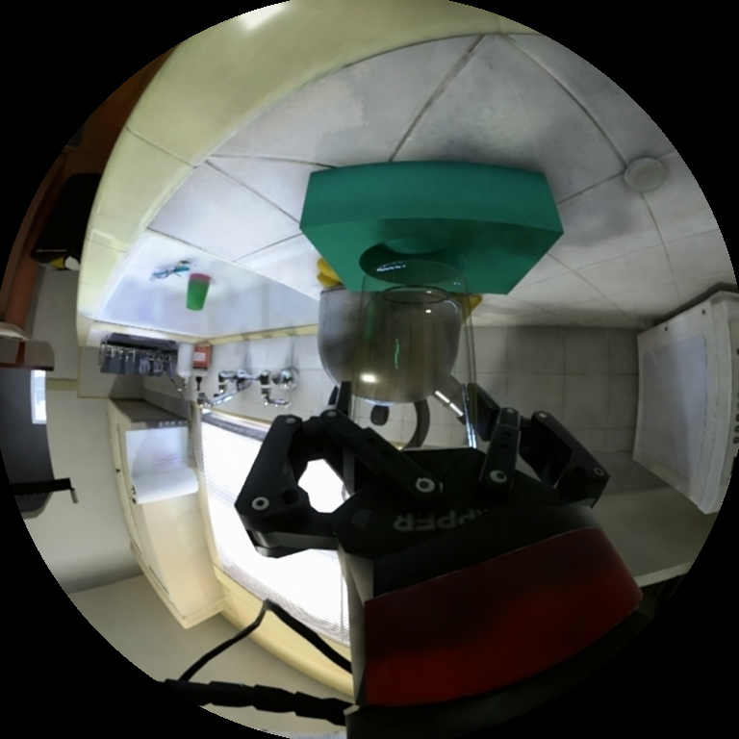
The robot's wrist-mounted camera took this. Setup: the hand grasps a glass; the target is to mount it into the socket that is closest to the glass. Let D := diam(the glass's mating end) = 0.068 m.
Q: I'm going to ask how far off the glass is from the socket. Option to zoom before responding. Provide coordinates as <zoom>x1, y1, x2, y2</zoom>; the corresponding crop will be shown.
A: <zoom>240, 150, 550, 460</zoom>
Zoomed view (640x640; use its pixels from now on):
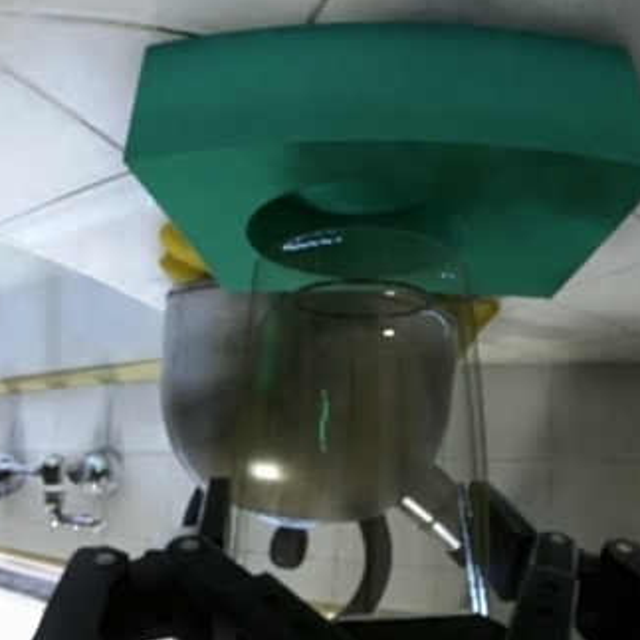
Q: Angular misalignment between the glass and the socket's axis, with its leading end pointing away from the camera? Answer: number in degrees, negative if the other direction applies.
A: -4.5
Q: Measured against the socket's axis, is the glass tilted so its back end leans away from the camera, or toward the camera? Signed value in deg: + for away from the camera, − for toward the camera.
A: +4.5
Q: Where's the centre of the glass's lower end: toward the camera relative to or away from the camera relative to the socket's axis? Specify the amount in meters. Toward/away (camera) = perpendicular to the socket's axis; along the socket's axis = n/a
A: Toward, 0.0072 m
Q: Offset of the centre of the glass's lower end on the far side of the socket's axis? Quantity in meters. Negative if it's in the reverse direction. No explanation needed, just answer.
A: -0.0072
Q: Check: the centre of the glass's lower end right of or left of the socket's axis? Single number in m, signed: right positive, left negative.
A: +0.0007
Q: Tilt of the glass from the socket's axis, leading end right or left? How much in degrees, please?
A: Left, 0.8 degrees
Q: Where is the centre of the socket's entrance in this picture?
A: (357, 238)
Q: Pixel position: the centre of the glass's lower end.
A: (360, 261)
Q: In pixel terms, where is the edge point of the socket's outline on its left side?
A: (248, 240)
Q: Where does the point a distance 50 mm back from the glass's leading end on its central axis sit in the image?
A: (360, 428)
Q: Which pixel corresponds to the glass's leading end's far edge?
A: (359, 288)
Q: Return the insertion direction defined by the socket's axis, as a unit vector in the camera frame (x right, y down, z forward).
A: [0.04, -1.00, 0.04]
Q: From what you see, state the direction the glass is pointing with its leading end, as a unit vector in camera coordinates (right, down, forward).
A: [0.02, -1.00, -0.03]
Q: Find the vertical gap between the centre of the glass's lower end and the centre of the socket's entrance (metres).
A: 0.0111 m
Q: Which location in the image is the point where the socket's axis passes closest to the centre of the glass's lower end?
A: (357, 270)
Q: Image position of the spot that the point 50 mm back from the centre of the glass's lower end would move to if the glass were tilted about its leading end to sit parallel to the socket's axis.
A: (358, 427)
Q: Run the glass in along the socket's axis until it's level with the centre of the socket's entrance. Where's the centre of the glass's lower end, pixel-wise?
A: (359, 229)
